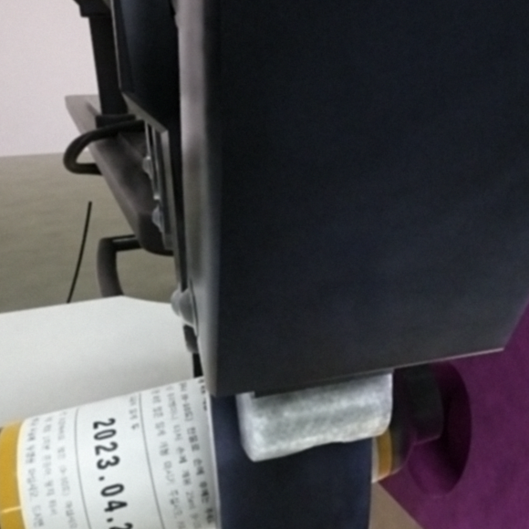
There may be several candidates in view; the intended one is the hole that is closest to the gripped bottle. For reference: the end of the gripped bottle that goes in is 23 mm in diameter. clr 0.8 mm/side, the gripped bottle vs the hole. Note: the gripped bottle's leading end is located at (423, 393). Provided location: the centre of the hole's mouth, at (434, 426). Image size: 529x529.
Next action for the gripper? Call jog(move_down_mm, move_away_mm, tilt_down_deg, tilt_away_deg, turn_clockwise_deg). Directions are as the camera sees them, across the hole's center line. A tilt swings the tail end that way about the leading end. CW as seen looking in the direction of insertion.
jog(5.7, 4.7, -19, -9, 0)
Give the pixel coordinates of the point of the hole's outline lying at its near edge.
(471, 431)
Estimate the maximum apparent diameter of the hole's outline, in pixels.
138 px
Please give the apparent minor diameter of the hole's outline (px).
68 px
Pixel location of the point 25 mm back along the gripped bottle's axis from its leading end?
(285, 430)
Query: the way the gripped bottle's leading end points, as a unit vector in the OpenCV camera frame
[0.95, -0.20, 0.25]
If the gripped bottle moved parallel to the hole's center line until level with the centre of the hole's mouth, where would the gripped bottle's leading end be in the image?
(449, 395)
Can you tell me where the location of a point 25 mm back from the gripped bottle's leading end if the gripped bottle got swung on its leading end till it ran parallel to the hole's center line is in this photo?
(287, 379)
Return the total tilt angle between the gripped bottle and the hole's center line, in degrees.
20.8°
